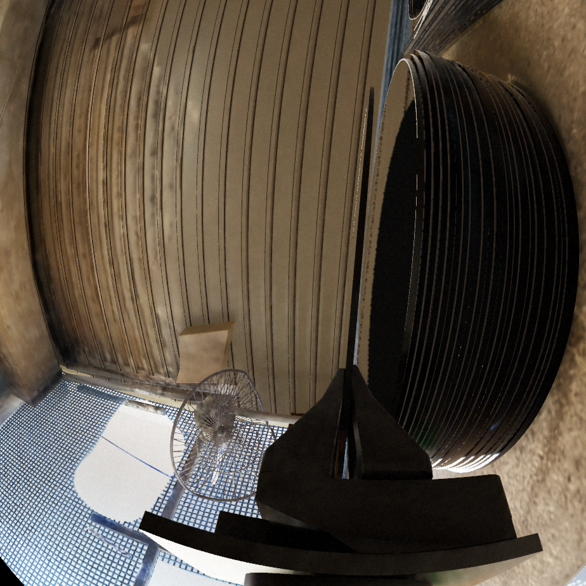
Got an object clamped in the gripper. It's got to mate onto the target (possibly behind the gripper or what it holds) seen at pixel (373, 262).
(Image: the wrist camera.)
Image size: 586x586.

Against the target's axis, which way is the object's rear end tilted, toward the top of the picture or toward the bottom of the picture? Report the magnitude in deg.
0 degrees
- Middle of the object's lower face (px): [351, 292]
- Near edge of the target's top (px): [414, 242]
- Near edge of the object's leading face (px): [357, 316]
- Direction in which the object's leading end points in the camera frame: [0.99, 0.09, 0.06]
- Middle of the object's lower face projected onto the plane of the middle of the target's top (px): [370, 294]
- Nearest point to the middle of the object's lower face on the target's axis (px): [354, 260]
